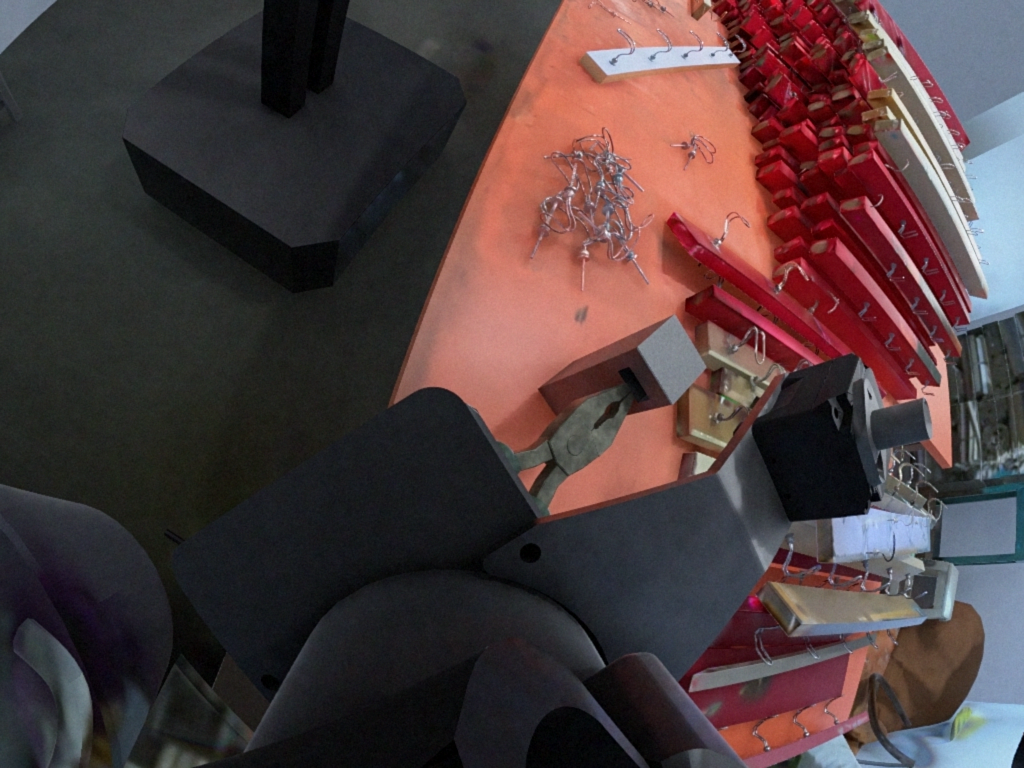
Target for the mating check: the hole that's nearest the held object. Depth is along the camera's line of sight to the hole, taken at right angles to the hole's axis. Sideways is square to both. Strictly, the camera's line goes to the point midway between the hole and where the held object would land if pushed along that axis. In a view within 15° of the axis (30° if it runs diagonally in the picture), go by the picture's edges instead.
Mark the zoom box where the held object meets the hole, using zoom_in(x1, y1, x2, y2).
zoom_in(540, 340, 650, 450)
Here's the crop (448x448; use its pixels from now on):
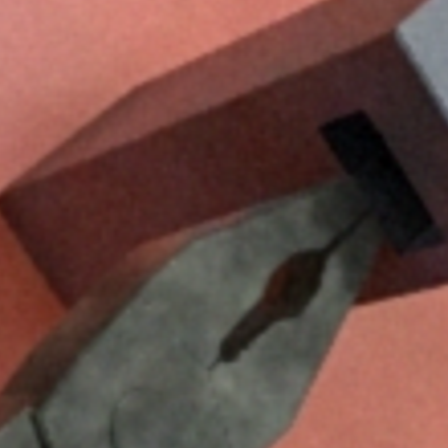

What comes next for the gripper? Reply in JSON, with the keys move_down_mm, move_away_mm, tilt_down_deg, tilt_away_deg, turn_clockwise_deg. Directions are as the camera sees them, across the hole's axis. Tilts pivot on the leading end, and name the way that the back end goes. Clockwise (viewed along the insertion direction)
{"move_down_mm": -0.1, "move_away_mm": -5.3, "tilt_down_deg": 0, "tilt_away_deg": 0, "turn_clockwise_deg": -8}

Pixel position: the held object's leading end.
(359, 207)

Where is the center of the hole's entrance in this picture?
(382, 184)

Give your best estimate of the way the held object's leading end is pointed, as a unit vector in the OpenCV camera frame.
[0.72, -0.52, 0.45]

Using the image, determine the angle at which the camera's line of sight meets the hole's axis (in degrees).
51.7

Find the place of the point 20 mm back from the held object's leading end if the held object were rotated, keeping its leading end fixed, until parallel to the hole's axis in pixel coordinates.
(255, 303)

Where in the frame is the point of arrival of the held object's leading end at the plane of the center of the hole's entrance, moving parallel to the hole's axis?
(362, 204)

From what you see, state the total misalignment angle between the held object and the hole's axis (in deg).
0.7
